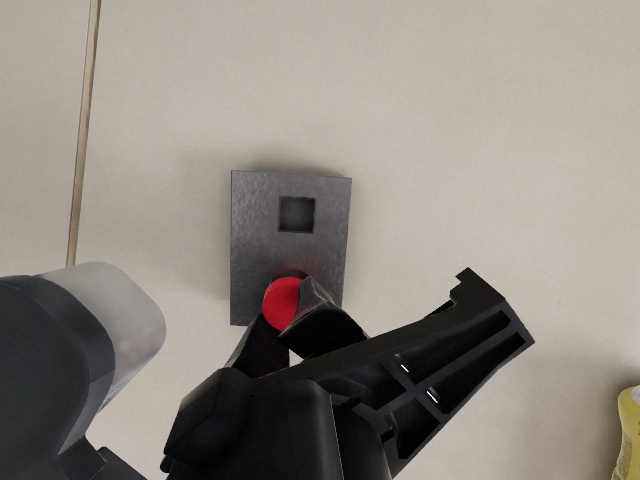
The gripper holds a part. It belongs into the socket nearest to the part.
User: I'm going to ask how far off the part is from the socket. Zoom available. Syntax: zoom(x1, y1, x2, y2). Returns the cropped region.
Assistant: zoom(230, 250, 340, 360)
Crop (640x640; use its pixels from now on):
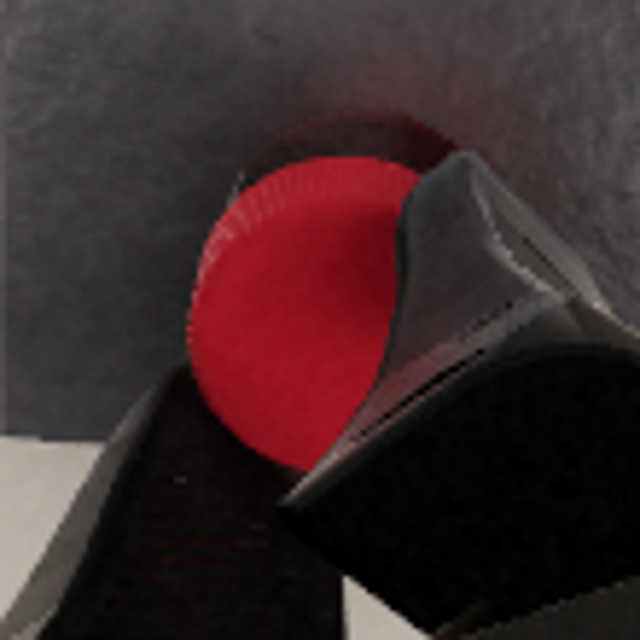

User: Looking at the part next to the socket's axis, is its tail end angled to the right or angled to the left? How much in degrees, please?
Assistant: right, 7°

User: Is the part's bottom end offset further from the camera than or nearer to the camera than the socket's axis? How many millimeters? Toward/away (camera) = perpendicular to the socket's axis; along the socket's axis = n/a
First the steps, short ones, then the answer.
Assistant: Leading end at (347, 290), socket at (363, 246)
Gap along the axis ≈ 11.8 mm
Pushed straight in, it lands at (361, 249)
Its miss has a component of 3.4 px further from the camera
Scale that way ≈ 8.66 px/mm
Offset = 3.4 / 8.66 = 0.4 mm
Answer: further, 0.4 mm
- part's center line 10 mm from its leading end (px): (342, 340)
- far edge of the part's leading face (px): (302, 413)
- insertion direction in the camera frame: [0.04, -0.19, 0.98]
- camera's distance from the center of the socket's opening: 20.1 cm
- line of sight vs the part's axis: 28°
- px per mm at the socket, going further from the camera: 8.7
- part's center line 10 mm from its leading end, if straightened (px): (333, 329)
